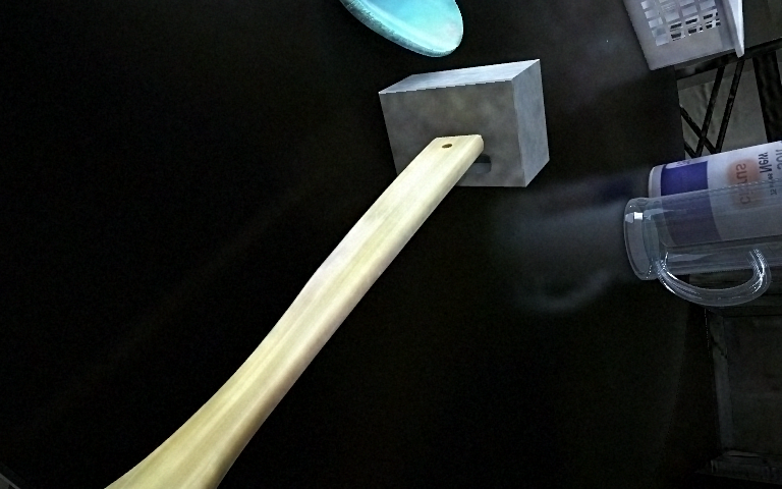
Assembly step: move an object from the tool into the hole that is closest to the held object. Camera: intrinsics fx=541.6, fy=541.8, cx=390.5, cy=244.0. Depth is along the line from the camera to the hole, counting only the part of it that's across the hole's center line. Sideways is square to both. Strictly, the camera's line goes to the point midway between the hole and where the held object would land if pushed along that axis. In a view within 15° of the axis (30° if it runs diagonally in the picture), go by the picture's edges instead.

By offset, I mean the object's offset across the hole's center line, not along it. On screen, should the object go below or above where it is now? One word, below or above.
below
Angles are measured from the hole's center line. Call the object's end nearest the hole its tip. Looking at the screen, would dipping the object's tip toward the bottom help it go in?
Yes
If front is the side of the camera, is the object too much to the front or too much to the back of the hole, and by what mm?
Too much to the front, 10.2 mm.
